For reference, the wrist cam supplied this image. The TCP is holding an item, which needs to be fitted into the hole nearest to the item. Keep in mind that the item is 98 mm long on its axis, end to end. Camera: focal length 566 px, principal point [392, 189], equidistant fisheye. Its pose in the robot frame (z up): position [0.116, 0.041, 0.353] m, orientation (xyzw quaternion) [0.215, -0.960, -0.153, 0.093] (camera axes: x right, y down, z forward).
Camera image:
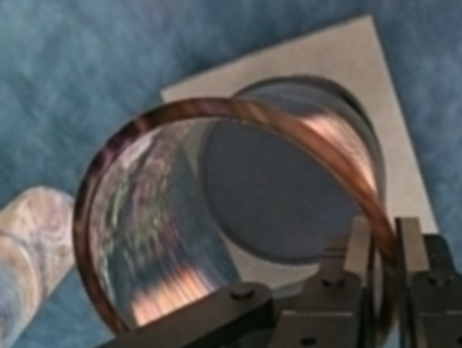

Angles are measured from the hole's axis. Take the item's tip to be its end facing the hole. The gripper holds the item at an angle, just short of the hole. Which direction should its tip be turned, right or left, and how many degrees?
Left, 8 degrees

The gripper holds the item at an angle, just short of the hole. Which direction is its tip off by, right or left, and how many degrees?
Right, 8 degrees

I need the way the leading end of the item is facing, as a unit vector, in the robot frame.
[-0.14, -0.02, -0.99]

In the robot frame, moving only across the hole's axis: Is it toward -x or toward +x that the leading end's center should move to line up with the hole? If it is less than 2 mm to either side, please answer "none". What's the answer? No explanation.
-x

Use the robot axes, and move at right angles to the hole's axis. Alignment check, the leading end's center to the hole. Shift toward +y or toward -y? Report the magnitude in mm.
+y, 7.0 mm

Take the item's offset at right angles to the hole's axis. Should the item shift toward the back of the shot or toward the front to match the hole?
Toward the back

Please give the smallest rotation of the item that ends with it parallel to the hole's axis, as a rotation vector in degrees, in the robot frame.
[1, -8, 0]

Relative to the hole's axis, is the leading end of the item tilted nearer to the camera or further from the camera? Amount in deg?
Further, 1°

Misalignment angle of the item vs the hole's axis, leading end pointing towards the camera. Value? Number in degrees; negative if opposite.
-1
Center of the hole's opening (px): [300, 153]
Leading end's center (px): [290, 174]
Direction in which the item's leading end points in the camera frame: [0.02, -0.29, 0.96]

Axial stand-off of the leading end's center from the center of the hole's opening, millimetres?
Can't tell exactly from this far: roughly 48 to 79 mm. A closer look would help.
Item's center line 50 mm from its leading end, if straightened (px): [282, 220]
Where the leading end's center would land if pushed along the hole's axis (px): [297, 138]
